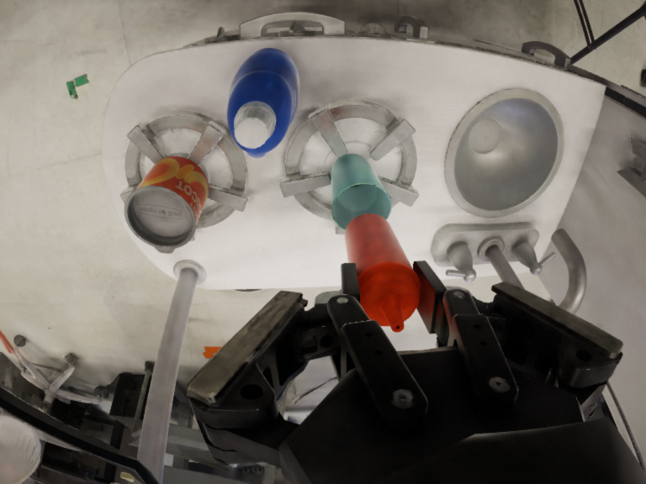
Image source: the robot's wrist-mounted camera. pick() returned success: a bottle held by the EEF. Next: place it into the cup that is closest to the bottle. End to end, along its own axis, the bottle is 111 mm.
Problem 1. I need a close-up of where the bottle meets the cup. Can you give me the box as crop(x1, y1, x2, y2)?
crop(250, 120, 540, 410)
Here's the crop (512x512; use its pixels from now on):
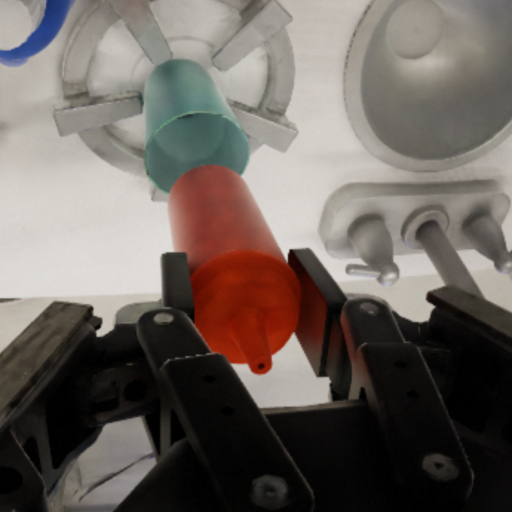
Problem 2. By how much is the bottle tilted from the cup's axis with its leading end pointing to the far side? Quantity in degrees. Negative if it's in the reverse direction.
19
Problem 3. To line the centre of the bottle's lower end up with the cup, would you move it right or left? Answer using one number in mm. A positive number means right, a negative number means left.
0.5
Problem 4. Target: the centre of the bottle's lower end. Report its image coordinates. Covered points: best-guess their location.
(209, 204)
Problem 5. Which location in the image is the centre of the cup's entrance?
(197, 157)
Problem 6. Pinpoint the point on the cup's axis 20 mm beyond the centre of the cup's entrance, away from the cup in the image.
(204, 183)
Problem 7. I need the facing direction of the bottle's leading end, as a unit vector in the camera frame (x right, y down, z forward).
[0.01, -0.36, 0.93]
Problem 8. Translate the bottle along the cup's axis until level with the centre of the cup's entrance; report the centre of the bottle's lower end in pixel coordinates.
(196, 157)
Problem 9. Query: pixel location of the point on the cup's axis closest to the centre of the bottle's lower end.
(210, 204)
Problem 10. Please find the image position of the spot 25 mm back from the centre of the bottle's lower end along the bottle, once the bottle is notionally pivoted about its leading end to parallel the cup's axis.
(220, 246)
